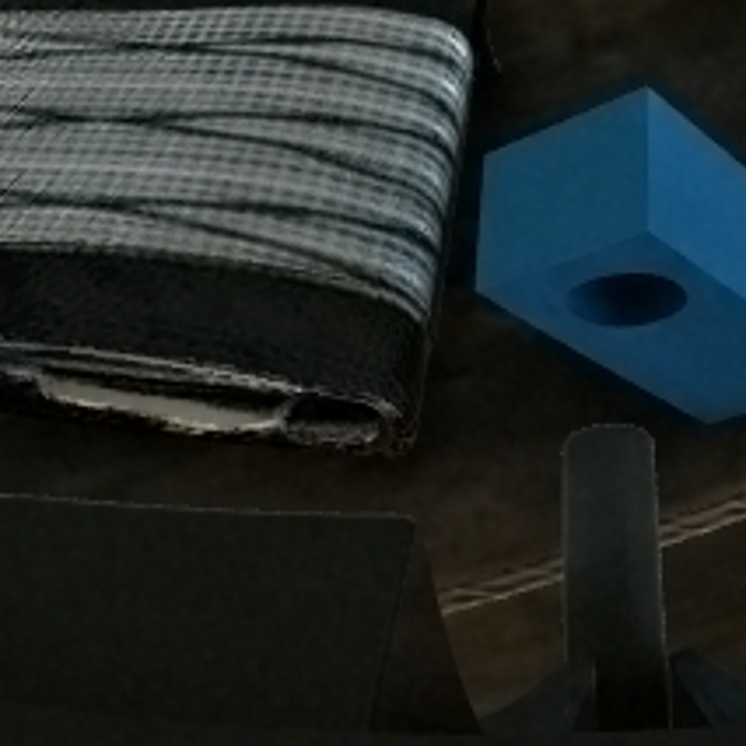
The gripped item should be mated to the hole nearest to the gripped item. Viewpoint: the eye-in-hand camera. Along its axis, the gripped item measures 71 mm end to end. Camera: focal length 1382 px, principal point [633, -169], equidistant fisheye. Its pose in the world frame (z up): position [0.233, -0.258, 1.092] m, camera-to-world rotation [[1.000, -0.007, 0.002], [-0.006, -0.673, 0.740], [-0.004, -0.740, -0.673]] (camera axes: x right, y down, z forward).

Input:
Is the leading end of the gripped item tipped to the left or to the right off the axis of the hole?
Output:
Left
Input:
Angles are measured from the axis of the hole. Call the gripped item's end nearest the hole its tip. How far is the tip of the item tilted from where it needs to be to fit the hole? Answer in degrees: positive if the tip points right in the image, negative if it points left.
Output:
-2°
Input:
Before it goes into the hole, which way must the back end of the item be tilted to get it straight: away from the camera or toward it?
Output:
The back end must be tilted 3° toward the camera.
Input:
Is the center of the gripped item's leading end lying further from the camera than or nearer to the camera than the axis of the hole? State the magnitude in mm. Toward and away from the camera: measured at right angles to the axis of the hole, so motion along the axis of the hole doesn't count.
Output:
1 mm further
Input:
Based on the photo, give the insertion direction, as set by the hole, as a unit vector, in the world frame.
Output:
[0.00, 1.00, 0.00]
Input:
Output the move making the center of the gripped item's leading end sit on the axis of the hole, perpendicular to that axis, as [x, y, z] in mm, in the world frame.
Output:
[2.4, 0.0, 0.5]
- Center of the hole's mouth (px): [626, 301]
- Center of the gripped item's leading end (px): [607, 433]
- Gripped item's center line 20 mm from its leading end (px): [612, 586]
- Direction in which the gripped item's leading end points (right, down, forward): [-0.04, -0.71, 0.70]
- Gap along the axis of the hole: 19 mm
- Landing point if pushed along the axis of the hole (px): [608, 303]
